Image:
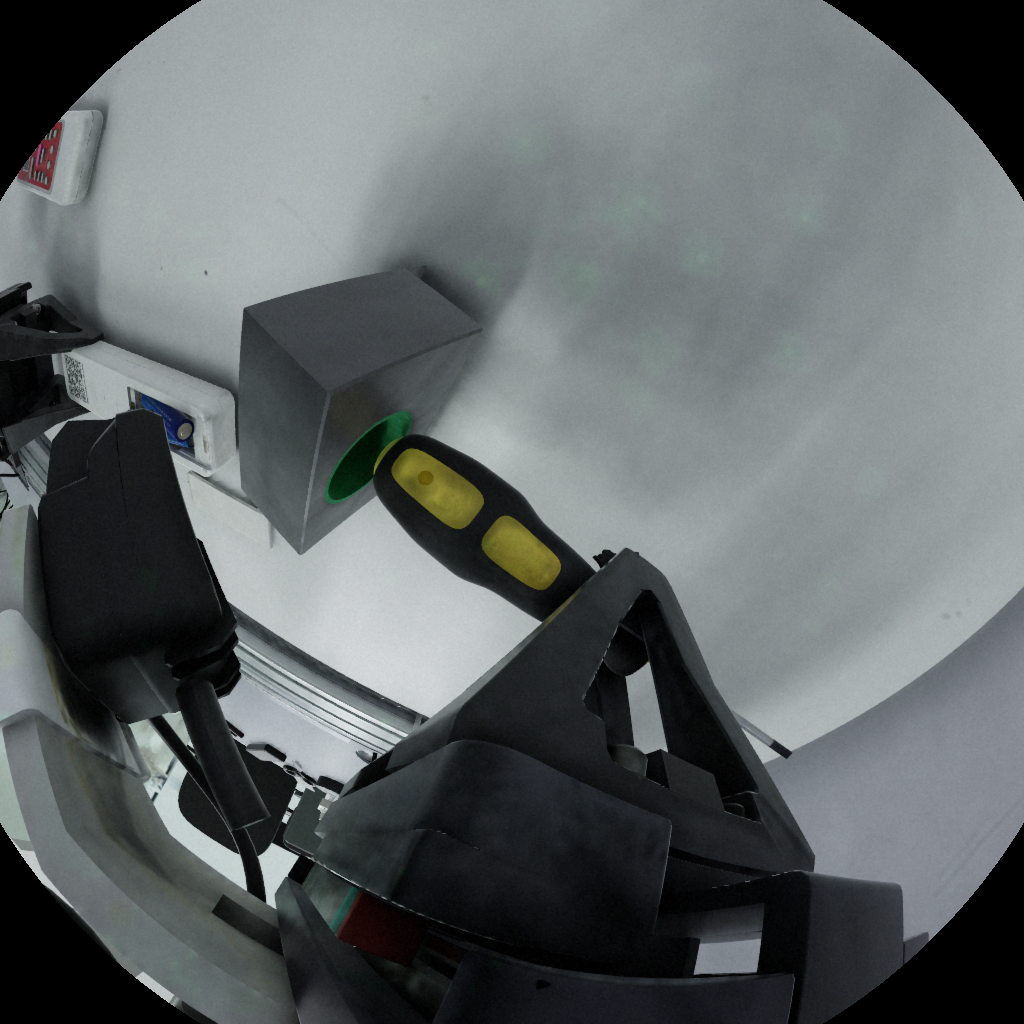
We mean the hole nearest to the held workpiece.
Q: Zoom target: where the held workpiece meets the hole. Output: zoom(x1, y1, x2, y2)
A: zoom(270, 320, 660, 710)
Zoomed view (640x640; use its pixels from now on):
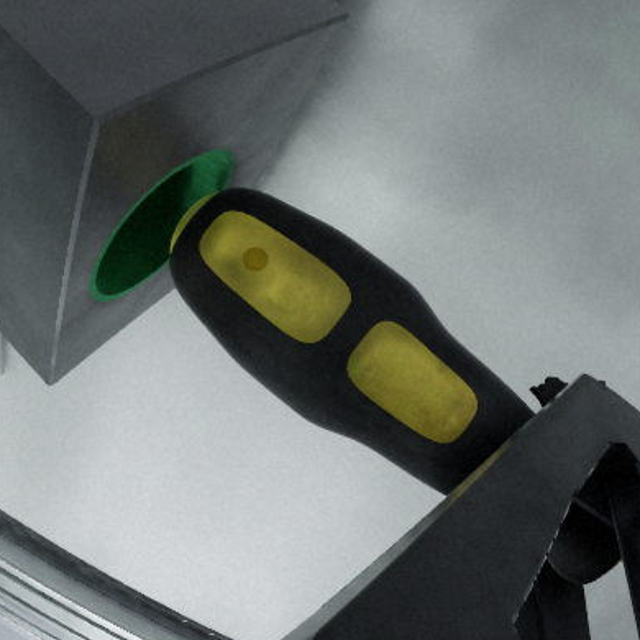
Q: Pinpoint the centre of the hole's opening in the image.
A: (163,227)
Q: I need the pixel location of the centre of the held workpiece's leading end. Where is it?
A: (188,217)
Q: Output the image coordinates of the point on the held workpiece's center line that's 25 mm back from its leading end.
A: (312,315)
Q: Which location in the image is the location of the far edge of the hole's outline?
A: (183,244)
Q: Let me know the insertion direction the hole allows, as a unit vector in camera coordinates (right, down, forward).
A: [-0.74, -0.68, -0.01]
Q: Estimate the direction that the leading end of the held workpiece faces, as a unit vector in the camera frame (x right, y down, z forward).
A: [-0.79, -0.61, 0.00]
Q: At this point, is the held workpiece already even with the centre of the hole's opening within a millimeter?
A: Yes
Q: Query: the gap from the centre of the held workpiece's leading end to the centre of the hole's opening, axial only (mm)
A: 0.2
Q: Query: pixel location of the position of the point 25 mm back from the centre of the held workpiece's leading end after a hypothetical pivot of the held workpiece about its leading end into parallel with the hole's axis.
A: (304,326)
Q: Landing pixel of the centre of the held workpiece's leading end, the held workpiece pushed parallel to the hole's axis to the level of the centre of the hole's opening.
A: (187,216)
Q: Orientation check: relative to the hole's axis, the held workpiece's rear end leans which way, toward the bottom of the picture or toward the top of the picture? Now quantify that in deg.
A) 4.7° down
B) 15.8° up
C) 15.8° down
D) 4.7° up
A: D
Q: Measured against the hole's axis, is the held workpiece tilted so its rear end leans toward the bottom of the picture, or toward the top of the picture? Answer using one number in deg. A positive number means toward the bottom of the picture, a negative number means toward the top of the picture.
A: -4.7
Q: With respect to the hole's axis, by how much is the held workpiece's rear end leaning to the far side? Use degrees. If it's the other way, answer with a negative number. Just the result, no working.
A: -1.4
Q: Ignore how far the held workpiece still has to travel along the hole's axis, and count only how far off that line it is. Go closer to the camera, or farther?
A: Closer.
